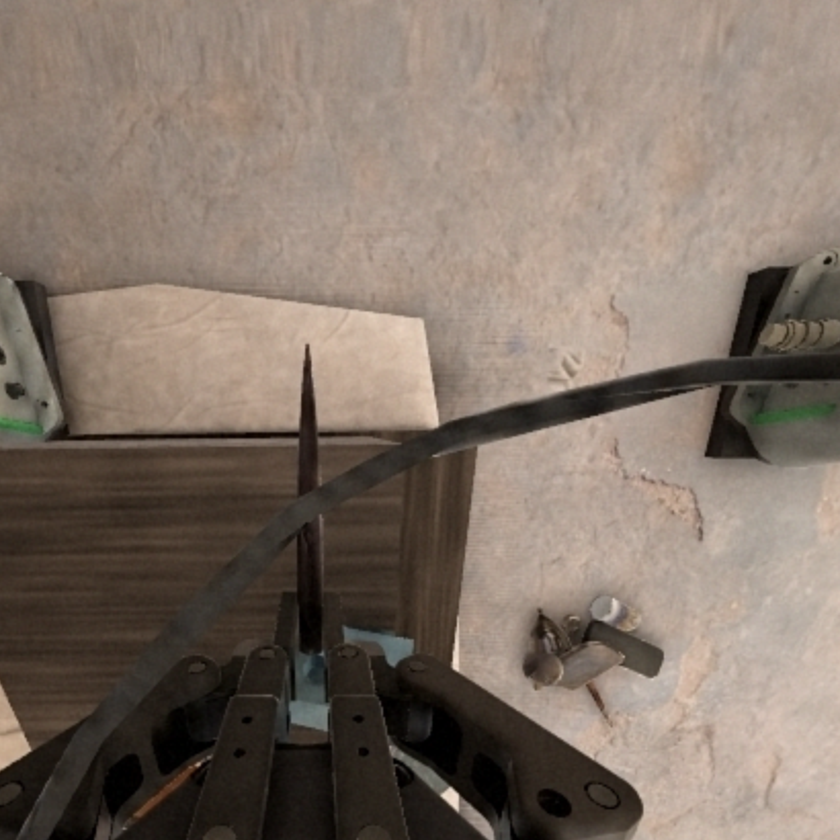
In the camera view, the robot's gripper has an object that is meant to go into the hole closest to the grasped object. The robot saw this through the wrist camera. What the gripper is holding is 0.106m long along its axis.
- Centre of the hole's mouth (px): (320, 668)
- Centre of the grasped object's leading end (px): (311, 646)
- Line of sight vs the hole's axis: 29°
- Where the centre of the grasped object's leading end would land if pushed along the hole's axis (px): (312, 679)

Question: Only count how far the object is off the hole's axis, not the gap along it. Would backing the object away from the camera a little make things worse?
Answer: No

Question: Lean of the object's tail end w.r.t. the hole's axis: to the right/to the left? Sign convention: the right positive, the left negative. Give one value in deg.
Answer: 1

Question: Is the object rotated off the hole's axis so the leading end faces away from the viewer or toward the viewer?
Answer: Toward

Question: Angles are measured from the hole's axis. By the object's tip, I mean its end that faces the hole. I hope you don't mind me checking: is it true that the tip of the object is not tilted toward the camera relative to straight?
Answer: No
